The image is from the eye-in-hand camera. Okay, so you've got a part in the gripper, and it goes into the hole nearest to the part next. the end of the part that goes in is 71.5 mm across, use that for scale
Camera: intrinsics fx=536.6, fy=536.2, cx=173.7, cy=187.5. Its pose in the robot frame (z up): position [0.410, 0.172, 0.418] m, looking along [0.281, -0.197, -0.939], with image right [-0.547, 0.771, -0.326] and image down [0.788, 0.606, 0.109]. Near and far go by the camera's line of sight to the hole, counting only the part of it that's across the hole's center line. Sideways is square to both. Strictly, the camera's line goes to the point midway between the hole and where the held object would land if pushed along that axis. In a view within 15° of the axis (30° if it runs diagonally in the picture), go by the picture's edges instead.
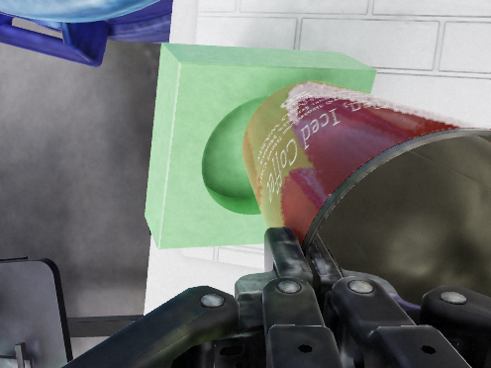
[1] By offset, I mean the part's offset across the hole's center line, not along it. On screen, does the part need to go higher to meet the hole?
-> No
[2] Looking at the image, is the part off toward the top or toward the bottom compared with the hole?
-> It's off toward the top of the image.
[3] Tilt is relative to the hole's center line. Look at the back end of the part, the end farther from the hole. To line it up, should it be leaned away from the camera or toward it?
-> Away
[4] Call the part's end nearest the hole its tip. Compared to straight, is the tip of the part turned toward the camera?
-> No
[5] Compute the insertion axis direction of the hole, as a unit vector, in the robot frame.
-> [0.00, -0.64, -0.77]
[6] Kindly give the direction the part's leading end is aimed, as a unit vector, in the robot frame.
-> [0.02, -0.44, -0.90]
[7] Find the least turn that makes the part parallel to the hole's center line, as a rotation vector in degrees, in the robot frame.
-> [-14, 1, -1]
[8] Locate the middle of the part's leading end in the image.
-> [305, 145]
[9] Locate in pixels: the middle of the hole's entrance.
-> [264, 158]
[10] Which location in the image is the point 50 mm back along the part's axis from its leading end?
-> [337, 175]
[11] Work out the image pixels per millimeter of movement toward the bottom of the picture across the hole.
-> 1.7
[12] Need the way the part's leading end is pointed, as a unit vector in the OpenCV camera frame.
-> [-0.06, -0.34, 0.94]
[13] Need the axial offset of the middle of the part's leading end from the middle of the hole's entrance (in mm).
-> 23.8 mm
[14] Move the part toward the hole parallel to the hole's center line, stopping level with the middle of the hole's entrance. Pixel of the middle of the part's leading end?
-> [287, 128]
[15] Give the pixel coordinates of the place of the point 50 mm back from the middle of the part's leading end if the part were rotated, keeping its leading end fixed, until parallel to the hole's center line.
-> [355, 189]
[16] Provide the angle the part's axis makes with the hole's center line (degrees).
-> 14°
